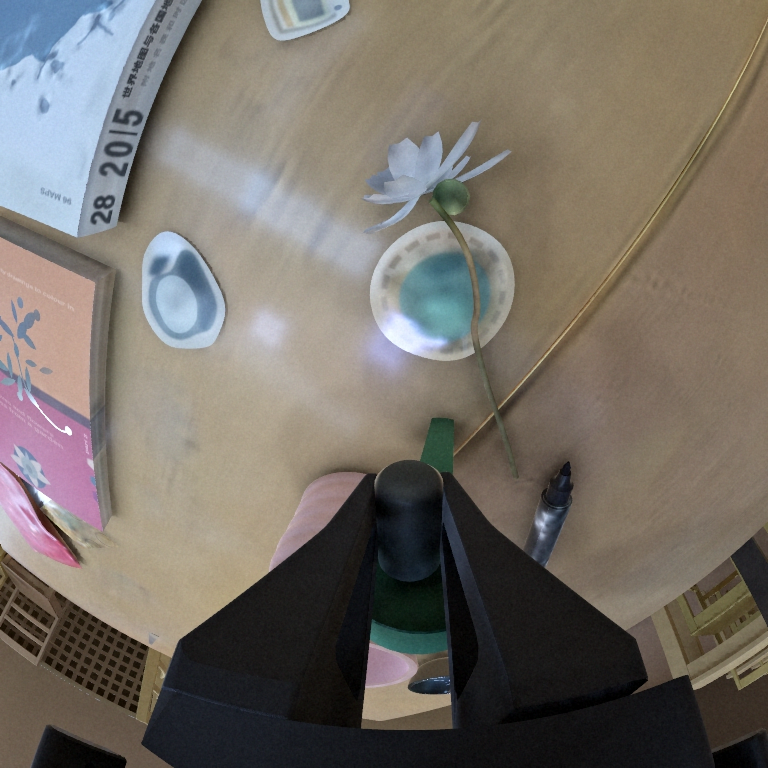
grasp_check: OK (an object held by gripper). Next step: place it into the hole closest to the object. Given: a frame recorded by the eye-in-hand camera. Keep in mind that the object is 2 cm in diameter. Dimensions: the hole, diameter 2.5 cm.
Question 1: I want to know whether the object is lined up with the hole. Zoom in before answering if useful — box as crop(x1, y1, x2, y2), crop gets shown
crop(270, 470, 490, 690)
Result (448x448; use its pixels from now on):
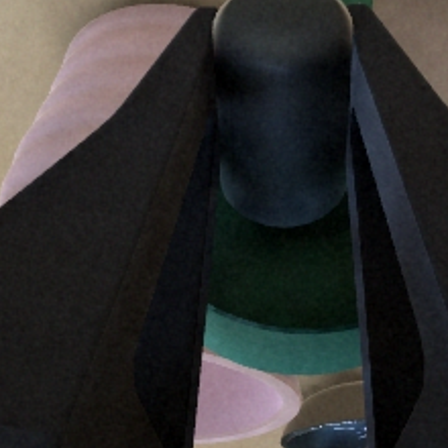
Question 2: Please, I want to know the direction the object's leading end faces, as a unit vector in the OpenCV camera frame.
[0.05, 0.88, 0.46]
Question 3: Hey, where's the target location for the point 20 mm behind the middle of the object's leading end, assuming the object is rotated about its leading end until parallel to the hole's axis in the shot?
(286, 96)
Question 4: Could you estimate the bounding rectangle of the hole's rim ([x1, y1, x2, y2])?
[230, 117, 382, 239]
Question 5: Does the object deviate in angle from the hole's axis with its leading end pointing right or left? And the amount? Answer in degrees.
1 degree right
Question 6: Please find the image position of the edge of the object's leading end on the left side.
(220, 174)
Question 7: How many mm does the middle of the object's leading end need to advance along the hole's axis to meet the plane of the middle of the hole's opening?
4.3 mm
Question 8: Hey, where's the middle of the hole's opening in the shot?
(307, 175)
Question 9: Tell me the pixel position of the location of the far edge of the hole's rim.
(308, 117)
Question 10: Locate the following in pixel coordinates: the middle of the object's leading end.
(284, 177)
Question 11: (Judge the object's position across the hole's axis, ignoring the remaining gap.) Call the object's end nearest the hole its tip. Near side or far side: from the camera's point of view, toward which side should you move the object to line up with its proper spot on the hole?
Far side
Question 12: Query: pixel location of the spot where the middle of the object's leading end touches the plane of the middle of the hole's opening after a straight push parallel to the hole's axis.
(284, 191)
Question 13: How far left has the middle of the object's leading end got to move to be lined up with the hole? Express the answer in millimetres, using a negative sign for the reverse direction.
-3.6
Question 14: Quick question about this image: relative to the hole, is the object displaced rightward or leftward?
It's displaced leftward.
